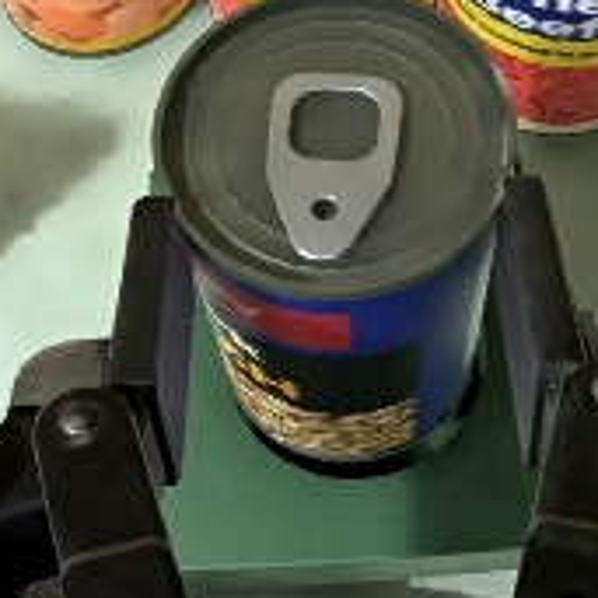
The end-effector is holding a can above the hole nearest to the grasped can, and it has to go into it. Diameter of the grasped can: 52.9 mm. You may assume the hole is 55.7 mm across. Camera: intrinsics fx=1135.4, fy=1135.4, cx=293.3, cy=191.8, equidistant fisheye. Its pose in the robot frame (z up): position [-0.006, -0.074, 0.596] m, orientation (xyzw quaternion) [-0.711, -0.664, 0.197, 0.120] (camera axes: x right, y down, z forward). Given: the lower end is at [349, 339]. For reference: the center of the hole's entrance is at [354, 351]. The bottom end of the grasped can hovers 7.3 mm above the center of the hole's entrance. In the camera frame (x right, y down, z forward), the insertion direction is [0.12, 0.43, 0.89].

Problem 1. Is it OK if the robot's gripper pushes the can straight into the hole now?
Not yet. Tilt the can's top 4° to the left and 3° nearer to the camera, pivoting on its lower end. Then push it straight in.
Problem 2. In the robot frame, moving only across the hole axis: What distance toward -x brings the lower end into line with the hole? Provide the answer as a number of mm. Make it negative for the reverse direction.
-0.2
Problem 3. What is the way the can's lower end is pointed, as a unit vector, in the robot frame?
[0.06, -0.05, -1.00]
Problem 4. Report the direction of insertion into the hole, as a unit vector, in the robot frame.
[0.00, 0.00, -1.00]
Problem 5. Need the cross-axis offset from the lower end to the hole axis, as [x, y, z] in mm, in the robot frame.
[0.2, 0.6, 0.0]
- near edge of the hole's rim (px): [384, 475]
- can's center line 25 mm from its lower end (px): [345, 289]
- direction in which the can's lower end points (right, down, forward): [0.07, 0.49, 0.87]
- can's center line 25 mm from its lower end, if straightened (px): [339, 298]
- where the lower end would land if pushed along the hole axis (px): [351, 350]
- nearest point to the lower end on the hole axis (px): [352, 340]
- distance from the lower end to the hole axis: 0.6 mm
